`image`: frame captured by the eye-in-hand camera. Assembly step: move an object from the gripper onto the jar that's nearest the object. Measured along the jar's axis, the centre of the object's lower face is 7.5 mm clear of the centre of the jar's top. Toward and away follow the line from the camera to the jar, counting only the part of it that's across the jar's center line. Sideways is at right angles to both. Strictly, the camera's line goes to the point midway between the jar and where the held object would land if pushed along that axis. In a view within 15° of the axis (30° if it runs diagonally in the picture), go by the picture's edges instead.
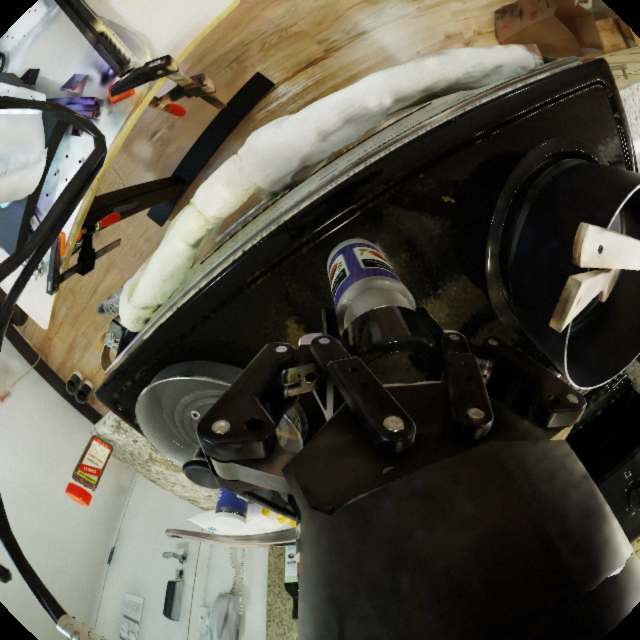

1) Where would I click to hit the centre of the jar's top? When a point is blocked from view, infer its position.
[385, 337]

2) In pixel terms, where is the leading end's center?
[385, 342]

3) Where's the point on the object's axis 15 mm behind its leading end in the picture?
[391, 365]

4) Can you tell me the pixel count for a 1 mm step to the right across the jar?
1.9

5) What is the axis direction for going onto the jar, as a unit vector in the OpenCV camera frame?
[-0.04, -0.51, 0.86]

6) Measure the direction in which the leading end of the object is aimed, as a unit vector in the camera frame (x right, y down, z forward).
[-0.03, -0.62, 0.78]

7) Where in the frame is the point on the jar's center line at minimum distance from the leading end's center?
[388, 346]

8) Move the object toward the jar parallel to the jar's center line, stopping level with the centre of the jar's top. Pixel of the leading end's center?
[381, 334]

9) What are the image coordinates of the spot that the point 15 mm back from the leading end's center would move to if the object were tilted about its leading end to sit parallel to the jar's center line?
[392, 361]

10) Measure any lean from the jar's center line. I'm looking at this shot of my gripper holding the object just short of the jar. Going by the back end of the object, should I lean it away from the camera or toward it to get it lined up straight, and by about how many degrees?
Toward the camera, 7°

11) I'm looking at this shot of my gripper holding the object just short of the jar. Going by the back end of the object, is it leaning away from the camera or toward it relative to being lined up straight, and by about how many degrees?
Away from the camera, 7°

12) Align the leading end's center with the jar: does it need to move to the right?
yes

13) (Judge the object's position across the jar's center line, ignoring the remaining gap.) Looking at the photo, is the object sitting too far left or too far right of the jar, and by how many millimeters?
Too far left, 0.9 mm

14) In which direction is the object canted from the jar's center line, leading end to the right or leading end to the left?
right

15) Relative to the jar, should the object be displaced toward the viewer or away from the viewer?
Away from the viewer

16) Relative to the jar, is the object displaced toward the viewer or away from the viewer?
Toward the viewer
